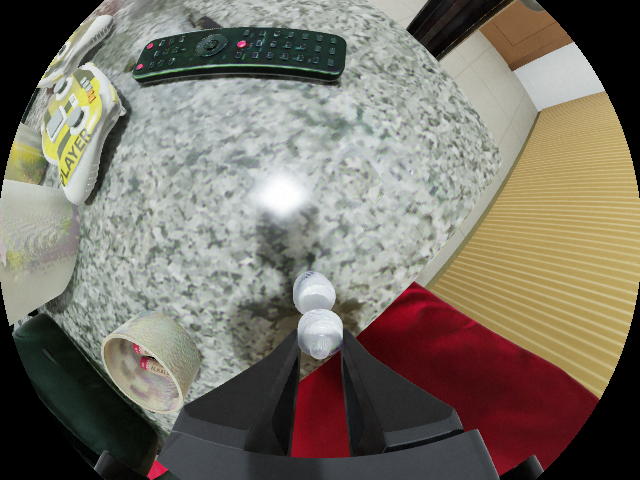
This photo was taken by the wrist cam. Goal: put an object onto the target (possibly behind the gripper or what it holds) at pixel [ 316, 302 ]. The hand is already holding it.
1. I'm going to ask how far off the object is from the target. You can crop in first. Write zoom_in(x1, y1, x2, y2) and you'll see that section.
zoom_in(270, 260, 370, 360)
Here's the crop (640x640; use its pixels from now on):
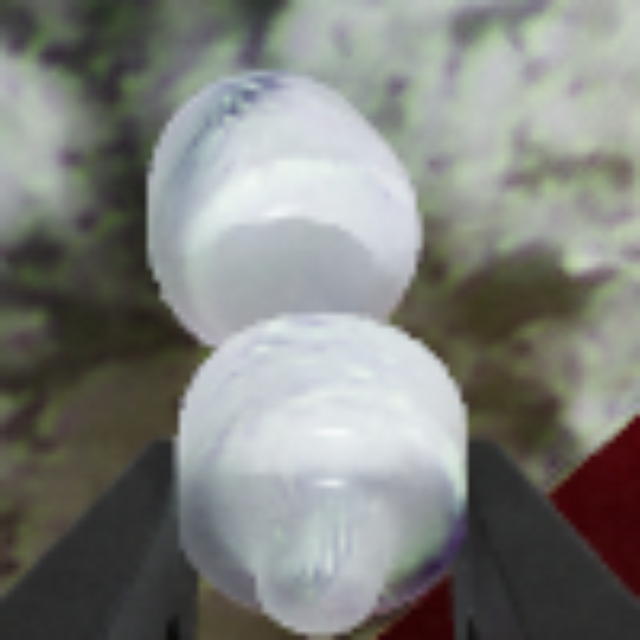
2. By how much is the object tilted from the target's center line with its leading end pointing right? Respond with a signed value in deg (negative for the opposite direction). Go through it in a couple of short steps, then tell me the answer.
Leading end at [323, 421]
20 mm back along its center line: [318, 594]
If it were straight, that would be at [367, 553]
The difference has a component of 60.6 px left
At about 14.48 px/mm, that's 60.6 / 14.48 = 4.2 mm
Its back end leans asin(4.2 / 20) = 12° that way, so its leading end points right
Answer: +12
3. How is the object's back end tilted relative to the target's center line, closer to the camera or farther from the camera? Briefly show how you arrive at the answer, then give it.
Leading end at [323, 421]
20 mm back along its center line: [318, 594]
If it were straight, that would be at [367, 553]
The difference has a component of 28.2 px farther from the camera
At about 11.41 px/mm, that's 28.2 / 11.41 = 2.5 mm
Its back end leans asin(2.5 / 20) = 7° that way, so its leading end points closer to the camera
Answer: Farther
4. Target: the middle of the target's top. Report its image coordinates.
[297, 269]
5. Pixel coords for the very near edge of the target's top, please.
[272, 195]
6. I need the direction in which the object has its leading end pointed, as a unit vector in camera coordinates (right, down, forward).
[0.02, -0.28, 0.96]
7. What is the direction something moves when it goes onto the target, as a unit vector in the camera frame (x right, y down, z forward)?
[-0.15, -0.11, 0.98]
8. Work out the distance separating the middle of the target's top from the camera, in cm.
14.7 cm
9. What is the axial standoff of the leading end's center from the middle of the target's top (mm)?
32.4 mm
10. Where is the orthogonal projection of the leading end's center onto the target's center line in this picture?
[351, 415]
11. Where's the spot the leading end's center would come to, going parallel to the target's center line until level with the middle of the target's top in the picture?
[275, 273]
